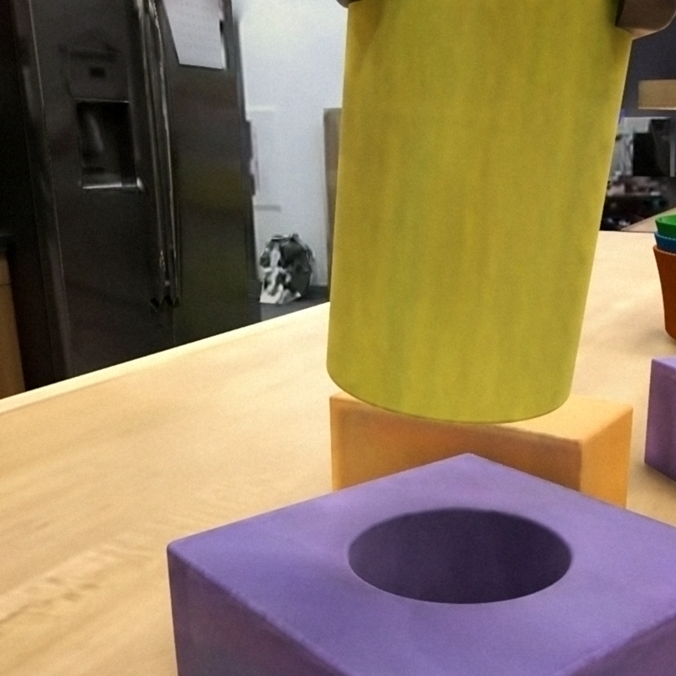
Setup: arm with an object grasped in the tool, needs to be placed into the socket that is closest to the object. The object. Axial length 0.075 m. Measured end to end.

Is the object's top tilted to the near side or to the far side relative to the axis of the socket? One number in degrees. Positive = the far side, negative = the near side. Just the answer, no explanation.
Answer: -5
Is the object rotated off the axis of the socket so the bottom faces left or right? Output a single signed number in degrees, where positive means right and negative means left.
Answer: -6
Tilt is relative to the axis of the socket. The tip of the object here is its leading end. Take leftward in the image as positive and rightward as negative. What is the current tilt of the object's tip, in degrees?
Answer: 6°
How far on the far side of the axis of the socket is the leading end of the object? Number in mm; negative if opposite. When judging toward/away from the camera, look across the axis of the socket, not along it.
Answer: -7
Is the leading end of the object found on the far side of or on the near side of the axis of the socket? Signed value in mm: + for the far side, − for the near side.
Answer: -7
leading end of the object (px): (447, 377)
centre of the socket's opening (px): (458, 549)
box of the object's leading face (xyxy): [325, 338, 569, 426]
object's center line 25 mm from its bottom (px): (466, 217)
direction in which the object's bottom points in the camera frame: [-0.10, 0.91, 0.40]
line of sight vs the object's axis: 70°
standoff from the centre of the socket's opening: 33 mm
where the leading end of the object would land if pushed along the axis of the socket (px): (445, 567)
